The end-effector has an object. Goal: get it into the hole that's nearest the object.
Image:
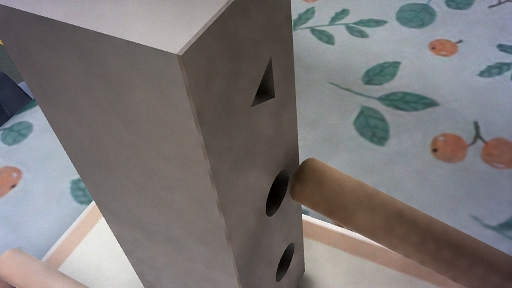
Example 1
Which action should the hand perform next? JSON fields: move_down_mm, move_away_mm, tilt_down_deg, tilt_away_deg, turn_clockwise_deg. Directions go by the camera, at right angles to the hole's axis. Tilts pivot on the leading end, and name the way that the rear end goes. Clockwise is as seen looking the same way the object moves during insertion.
{"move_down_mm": 8.1, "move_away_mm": -1.1, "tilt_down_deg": -7, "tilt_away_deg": -18, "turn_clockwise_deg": 0}
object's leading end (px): (293, 173)
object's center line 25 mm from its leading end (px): (358, 206)
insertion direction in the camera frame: [-0.87, -0.30, 0.39]
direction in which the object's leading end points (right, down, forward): [-0.89, -0.45, 0.09]
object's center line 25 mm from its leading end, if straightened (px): (362, 198)
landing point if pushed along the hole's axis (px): (286, 171)
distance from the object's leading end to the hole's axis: 8 mm
